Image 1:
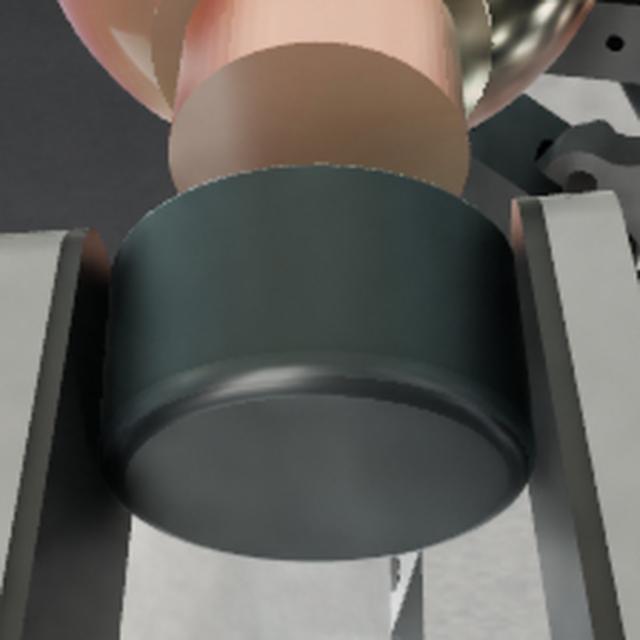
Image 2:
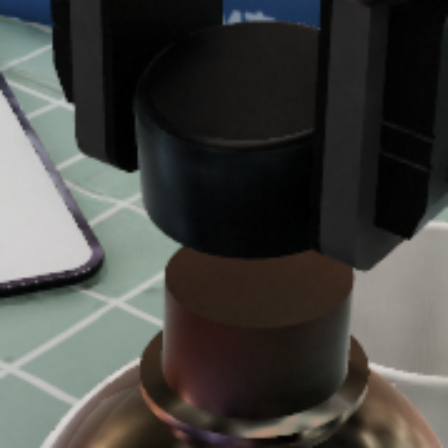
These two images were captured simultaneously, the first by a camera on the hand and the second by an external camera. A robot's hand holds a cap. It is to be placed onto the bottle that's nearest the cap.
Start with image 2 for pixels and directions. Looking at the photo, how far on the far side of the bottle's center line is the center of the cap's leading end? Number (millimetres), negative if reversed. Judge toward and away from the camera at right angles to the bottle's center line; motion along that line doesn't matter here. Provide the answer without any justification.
0
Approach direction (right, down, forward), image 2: [-0.09, 0.92, 0.38]
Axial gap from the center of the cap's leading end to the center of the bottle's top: 14 mm
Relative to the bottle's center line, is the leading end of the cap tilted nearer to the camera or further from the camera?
Further
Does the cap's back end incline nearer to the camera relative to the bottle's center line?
Yes
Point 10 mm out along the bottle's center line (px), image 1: (316, 248)
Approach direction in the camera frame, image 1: [0.04, -0.69, 0.72]
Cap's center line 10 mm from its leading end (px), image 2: (258, 121)
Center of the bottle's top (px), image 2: (260, 274)
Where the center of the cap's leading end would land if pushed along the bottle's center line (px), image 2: (257, 275)
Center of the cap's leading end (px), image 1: (313, 287)
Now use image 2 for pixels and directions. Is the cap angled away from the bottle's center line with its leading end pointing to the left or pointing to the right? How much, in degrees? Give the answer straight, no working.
5° right
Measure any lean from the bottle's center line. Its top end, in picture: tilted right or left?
left
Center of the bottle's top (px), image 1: (318, 162)
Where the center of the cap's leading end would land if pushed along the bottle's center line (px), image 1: (317, 166)
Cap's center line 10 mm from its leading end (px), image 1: (315, 403)
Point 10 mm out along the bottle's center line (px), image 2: (263, 208)
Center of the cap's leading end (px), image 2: (261, 184)
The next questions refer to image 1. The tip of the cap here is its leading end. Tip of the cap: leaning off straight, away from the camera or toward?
Toward
